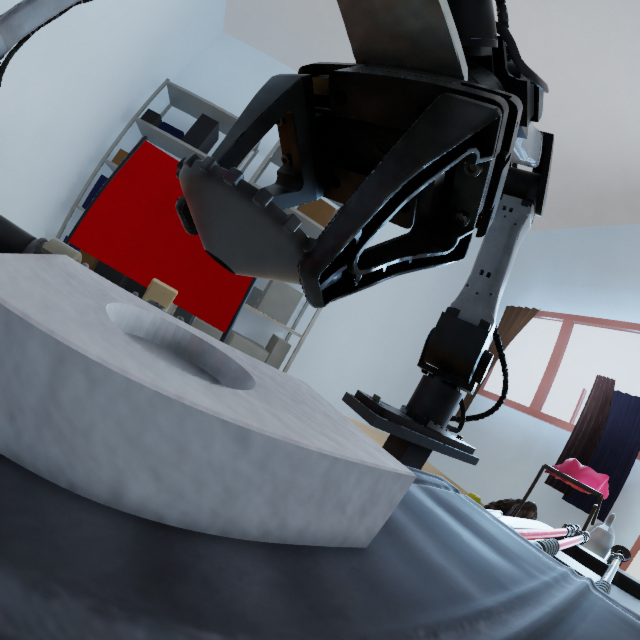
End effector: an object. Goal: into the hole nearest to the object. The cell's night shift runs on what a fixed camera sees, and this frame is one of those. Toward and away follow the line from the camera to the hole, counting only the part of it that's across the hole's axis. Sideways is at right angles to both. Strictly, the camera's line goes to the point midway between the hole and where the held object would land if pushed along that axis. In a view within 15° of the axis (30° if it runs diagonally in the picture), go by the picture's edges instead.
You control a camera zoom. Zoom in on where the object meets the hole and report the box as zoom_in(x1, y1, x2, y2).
zoom_in(10, 170, 280, 440)
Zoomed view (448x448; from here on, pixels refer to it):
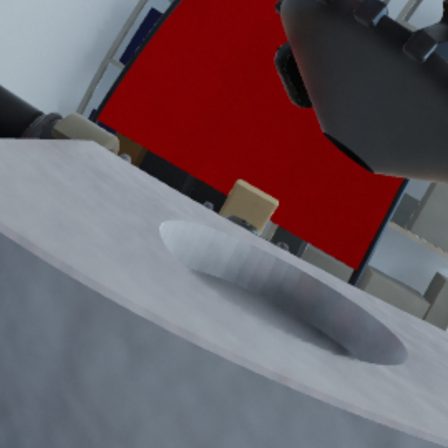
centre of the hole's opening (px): (286, 288)
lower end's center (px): (348, 153)
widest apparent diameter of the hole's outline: 281 px
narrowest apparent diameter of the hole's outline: 64 px
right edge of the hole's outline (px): (406, 350)
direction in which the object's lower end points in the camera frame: [-0.58, 0.80, -0.15]
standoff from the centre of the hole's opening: 24.7 mm
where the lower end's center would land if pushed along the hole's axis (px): (278, 282)

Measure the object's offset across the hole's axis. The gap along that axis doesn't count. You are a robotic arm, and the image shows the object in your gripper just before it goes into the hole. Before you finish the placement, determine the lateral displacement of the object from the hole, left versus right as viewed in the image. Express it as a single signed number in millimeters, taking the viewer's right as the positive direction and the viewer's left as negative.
-1.6 mm

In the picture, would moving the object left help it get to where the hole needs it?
No

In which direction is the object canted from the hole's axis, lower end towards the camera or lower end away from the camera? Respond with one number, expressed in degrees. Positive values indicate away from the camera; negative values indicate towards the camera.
-3

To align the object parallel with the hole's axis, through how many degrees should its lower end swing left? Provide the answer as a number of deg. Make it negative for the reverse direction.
-8

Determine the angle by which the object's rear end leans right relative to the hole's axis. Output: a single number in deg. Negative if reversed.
8
